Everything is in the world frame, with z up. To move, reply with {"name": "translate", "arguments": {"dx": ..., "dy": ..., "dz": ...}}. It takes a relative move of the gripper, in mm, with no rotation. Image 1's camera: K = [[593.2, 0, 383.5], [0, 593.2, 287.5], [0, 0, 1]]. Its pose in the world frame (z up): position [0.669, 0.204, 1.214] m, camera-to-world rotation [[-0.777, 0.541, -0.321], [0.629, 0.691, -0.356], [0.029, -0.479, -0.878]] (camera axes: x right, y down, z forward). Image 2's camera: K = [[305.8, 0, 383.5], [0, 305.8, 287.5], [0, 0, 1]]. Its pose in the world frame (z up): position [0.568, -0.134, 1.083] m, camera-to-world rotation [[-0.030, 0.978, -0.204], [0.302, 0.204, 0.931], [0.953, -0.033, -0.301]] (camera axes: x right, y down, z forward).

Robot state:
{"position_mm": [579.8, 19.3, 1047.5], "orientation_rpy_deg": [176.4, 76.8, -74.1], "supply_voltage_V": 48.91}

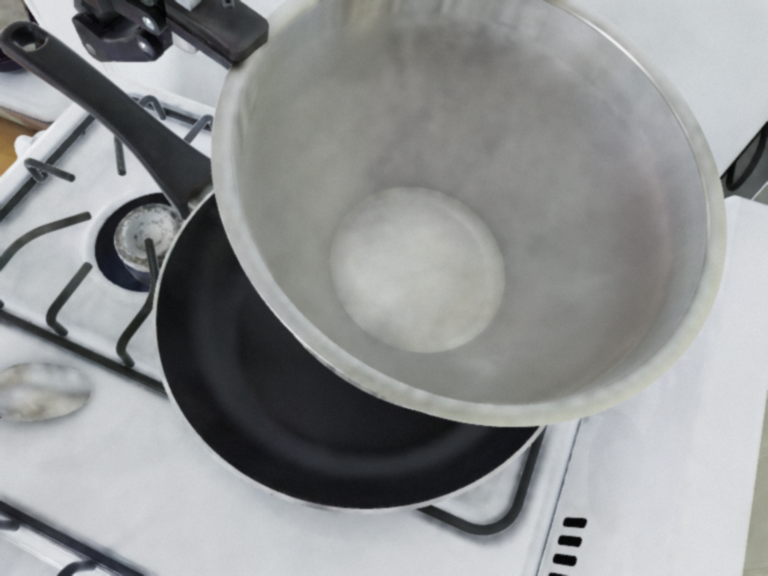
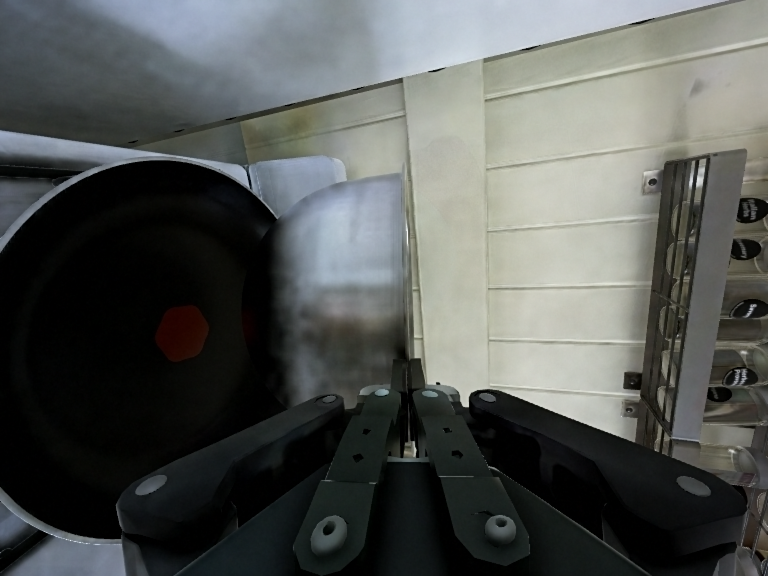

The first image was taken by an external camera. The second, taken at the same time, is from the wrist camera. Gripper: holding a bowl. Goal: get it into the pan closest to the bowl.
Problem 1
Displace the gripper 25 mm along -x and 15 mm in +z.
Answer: {"name": "translate", "arguments": {"dx": -25.0, "dy": 0.0, "dz": 15.0}}
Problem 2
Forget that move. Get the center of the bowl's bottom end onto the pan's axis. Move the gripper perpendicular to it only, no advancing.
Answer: {"name": "translate", "arguments": {"dx": 22.6, "dy": -19.4, "dz": 0.0}}
